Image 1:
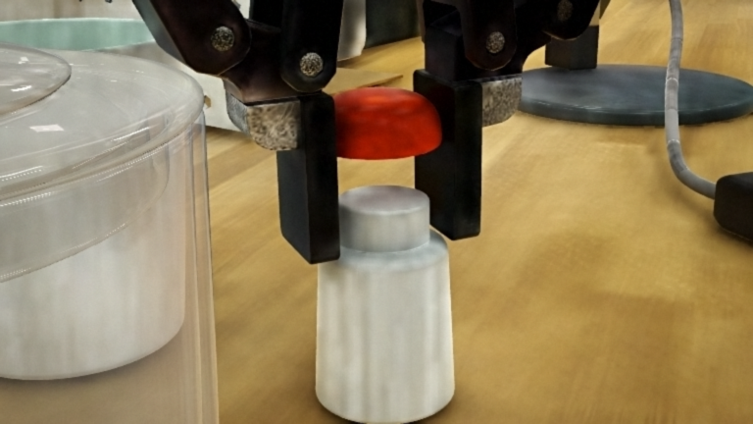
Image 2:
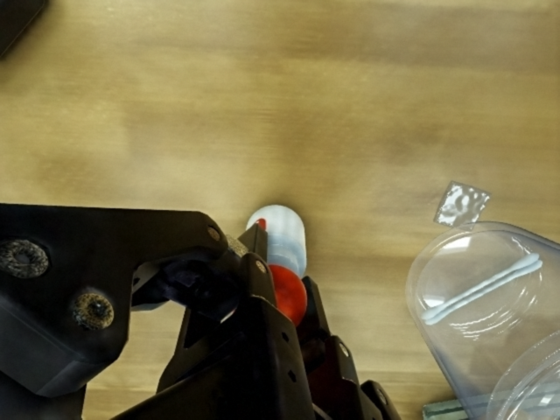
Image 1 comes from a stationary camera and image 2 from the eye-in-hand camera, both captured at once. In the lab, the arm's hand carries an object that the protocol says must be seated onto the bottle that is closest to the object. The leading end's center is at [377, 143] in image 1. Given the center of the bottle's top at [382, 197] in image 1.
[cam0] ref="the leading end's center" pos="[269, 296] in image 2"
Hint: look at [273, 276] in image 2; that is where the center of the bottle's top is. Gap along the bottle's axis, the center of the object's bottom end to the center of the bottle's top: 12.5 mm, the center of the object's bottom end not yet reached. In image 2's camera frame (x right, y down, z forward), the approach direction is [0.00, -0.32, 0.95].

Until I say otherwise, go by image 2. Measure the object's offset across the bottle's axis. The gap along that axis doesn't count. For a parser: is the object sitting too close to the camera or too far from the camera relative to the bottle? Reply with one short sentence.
It is too far from the camera.

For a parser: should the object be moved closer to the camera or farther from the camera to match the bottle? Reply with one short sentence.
It should be moved closer to the camera.

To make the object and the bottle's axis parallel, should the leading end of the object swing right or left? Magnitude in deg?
right, 1 degree
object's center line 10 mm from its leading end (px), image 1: [376, 100]
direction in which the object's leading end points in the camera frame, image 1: [0.02, 0.94, 0.33]
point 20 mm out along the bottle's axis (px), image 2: [272, 304]
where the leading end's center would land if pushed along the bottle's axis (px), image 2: [270, 279]
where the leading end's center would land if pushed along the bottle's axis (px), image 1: [378, 194]

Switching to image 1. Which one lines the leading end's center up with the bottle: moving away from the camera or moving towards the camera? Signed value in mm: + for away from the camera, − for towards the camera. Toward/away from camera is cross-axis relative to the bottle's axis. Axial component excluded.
-2.0

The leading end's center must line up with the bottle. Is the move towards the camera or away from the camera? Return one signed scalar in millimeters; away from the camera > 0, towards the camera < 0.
-2.0

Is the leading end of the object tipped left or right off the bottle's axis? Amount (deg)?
right, 1 degree

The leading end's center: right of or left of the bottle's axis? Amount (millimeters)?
left, 1.0 mm

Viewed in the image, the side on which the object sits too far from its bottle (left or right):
Left
